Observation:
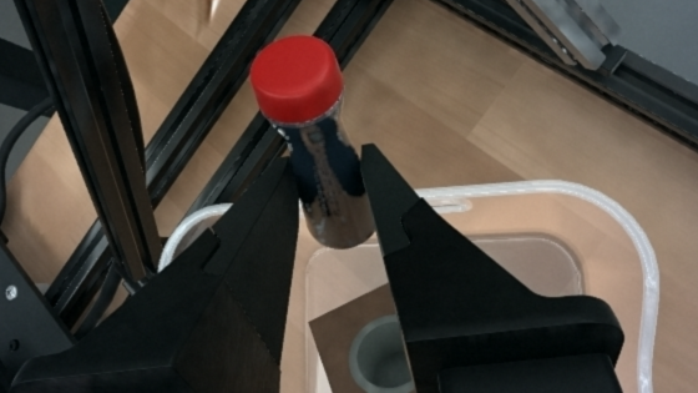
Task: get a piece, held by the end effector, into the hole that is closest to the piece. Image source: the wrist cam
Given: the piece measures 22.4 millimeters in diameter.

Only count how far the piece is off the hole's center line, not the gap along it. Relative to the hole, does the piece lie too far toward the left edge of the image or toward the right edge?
It lies too far toward the right edge.

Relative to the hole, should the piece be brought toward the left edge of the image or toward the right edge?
It should be brought toward the left edge.

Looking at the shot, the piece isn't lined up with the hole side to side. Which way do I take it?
Left

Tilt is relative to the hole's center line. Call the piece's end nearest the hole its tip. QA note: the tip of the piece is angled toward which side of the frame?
Left

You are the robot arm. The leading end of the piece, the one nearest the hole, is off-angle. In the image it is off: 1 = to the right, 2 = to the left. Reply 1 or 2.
2

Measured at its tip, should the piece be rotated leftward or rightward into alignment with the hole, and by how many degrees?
Rightward, 2°

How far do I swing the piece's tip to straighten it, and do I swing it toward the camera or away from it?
16°, toward the camera

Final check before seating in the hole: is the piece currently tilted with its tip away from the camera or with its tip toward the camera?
It is tilted with its tip 16° away from the camera.
